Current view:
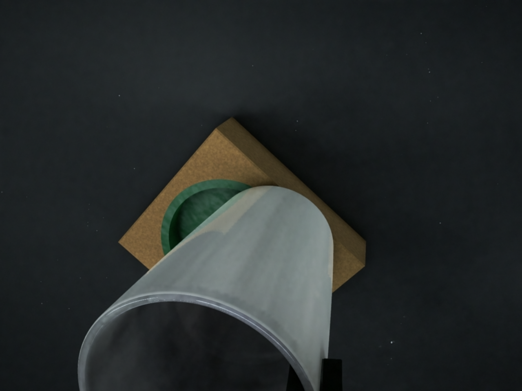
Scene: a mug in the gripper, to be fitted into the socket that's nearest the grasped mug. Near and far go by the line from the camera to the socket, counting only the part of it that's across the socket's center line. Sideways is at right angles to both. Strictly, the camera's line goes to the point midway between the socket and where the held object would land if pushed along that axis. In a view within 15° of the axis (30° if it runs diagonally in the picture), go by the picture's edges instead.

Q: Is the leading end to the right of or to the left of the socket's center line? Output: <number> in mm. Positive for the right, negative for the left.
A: +22.4

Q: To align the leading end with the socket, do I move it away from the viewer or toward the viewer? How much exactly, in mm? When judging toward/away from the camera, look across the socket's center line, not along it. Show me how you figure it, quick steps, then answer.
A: Leading end at (272,242), socket at (226,245)
Gap along the axis ≈ 2.6 mm
Pushed straight in, it lands at (273,240)
Its miss has a component of 27.1 px toward the viewer
Scale that way ≈ 1.51 px/mm
Offset = 27.1 / 1.51 = 17.9 mm
Answer: 17.9 mm away

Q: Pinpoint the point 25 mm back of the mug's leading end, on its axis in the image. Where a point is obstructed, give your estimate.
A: (262,262)

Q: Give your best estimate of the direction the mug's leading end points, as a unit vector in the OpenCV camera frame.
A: [0.22, -0.33, 0.92]

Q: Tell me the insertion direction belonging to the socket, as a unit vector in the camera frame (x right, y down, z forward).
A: [0.21, -0.33, 0.92]

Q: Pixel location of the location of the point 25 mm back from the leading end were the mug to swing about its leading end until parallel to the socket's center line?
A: (263,262)

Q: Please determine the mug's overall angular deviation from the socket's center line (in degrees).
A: 1
